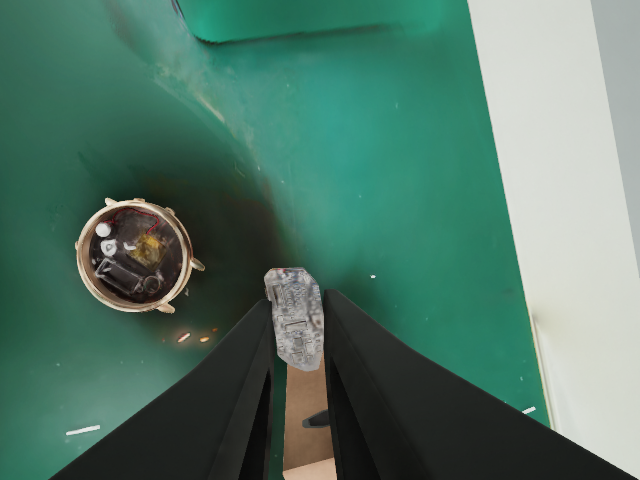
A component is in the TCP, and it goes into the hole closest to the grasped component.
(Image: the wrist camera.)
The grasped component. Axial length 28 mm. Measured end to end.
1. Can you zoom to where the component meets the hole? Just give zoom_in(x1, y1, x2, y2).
zoom_in(170, 250, 400, 480)
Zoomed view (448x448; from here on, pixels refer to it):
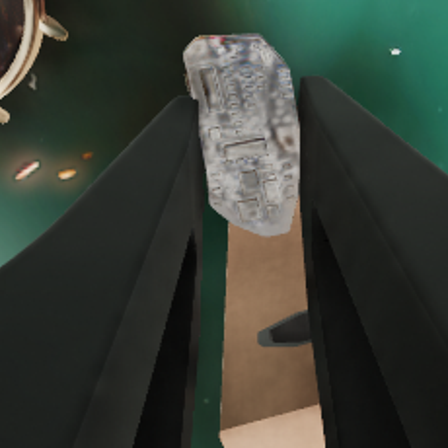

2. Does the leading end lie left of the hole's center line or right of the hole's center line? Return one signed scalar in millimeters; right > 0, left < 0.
-2.3

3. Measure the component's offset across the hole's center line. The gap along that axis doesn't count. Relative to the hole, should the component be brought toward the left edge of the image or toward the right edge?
It should be brought toward the right edge.

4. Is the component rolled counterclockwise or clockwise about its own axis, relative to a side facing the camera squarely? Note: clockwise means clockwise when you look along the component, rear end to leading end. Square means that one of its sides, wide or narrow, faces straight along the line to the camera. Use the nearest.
clockwise

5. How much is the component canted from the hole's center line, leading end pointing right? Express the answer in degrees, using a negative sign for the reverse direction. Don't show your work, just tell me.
-6

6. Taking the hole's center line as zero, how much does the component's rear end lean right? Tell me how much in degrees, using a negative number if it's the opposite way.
6

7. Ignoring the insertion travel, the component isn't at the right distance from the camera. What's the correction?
Bring it closer to the camera.

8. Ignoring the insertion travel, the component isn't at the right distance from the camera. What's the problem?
It's too far from the camera.
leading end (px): (272, 234)
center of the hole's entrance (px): (323, 321)
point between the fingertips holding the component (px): (249, 131)
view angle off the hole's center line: 42°
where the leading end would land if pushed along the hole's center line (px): (299, 306)
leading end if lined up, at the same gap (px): (297, 246)
